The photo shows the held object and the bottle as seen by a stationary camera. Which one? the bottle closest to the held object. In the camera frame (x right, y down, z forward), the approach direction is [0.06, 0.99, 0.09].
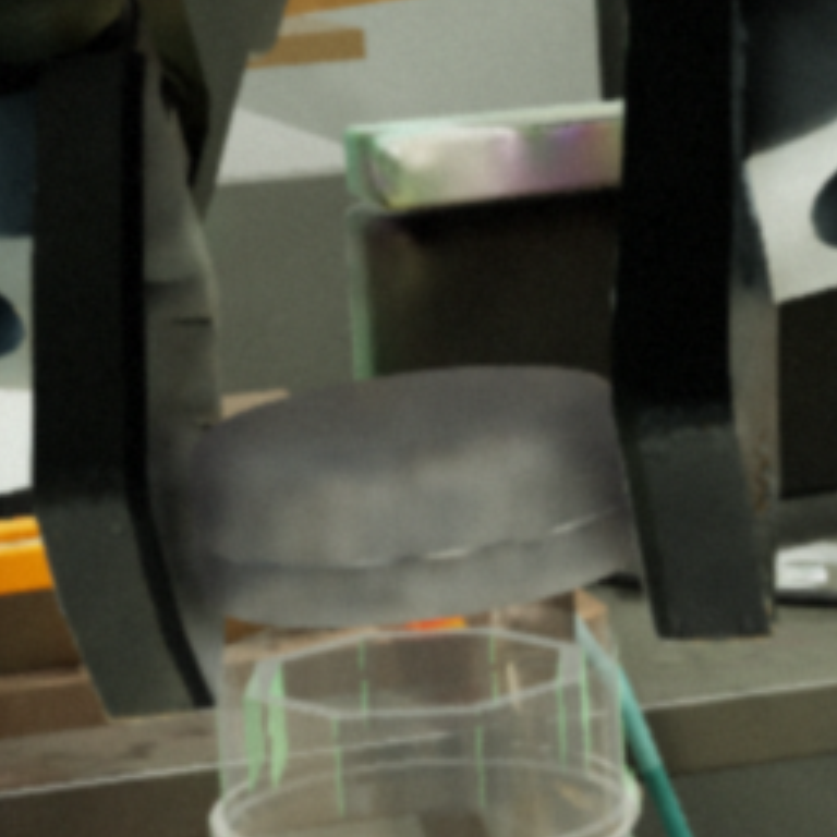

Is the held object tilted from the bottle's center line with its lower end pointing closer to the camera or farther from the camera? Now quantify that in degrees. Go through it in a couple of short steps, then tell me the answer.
If it were straight, the held object would be seen about 77° from end-on
It's seen about 77° from end-on
Its top leans 77 - 77 = 0°
Answer: 0°
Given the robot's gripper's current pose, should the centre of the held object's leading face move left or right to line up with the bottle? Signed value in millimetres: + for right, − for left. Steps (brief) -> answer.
Lower end at (426,567), bottle at (416,670)
Gap along the axis ≈ 6.7 mm
Pushed straight on, it lands at (433,679)
Its miss has a component of 17.0 px right
Scale that way ≈ 16.93 px/mm
Offset = 17.0 / 16.93 = 1.0 mm
Answer: -1.0
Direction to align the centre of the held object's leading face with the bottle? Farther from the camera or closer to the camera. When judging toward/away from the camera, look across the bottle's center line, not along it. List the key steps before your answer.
Lower end at (426,567), bottle at (416,670)
Gap along the axis ≈ 6.7 mm
Pushed straight on, it lands at (433,679)
Its miss has a component of 9.6 px closer to the camera
Scale that way ≈ 4.28 px/mm
Offset = 9.6 / 4.28 = 2.2 mm
Answer: farther
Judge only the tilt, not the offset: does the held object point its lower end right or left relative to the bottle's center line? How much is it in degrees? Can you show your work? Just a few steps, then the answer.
Lower end at (426,567)
10 mm back along its center line: (404,400)
If it were straight, that would be at (416,399)
The difference has a component of 11.4 px left
At about 17.15 px/mm, that's 11.4 / 17.15 = 0.7 mm
Its top leans asin(0.7 / 10) = 4° that way, so its lower end points right
Answer: 4° right
